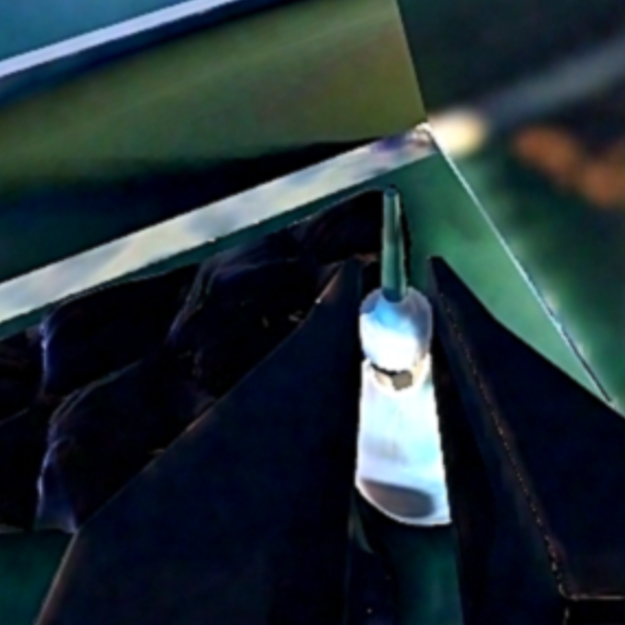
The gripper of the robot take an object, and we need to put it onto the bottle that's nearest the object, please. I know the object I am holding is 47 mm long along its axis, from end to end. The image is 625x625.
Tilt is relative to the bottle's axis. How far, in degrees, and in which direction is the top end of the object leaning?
8° to the right
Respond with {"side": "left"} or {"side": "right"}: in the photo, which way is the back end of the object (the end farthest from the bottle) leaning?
{"side": "right"}
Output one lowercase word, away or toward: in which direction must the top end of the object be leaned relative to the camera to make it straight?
away
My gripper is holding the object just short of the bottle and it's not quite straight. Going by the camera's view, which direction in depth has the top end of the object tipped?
Toward the camera
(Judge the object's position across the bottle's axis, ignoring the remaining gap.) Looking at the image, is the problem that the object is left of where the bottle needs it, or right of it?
It's right of it.
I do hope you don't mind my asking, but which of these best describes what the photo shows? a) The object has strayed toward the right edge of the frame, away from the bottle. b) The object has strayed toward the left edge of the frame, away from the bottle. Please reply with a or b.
a
